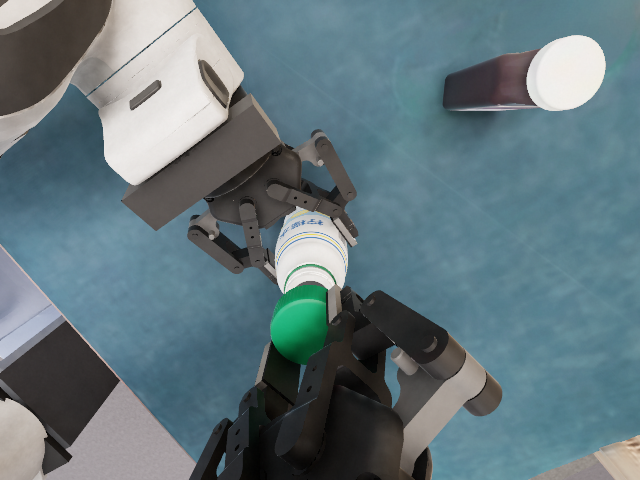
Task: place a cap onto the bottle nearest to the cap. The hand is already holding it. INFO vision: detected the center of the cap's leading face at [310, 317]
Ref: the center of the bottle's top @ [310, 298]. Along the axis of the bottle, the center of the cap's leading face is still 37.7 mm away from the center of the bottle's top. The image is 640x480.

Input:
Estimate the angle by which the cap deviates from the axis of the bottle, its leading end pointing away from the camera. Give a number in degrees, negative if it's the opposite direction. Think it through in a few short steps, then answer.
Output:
Leading end at [310, 317]
10 mm back along its center line: [309, 326]
If it were straight, that would be at [309, 326]
The difference has a component of 0.0 px toward the camera
At about 1.61 px/mm, that's 0.0 / 1.61 = 0.0 mm
Its rear end leans asin(0.0 / 10) = 0° that way
Final answer: 0
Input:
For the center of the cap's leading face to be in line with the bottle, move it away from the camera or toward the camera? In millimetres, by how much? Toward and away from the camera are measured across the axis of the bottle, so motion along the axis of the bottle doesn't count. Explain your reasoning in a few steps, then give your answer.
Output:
Leading end at [310, 317], bottle at [310, 298]
Gap along the axis ≈ 37.7 mm
Pushed straight on, it lands at [310, 289]
Its miss has a component of 8.8 px toward the camera
Scale that way ≈ 1.35 px/mm
Offset = 8.8 / 1.35 = 6.5 mm
Final answer: away, 6.5 mm
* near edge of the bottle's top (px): [311, 274]
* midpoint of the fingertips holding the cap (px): [312, 330]
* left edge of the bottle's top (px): [284, 298]
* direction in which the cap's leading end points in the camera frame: [0.03, -0.30, 0.95]
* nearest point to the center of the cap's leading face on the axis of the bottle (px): [309, 327]
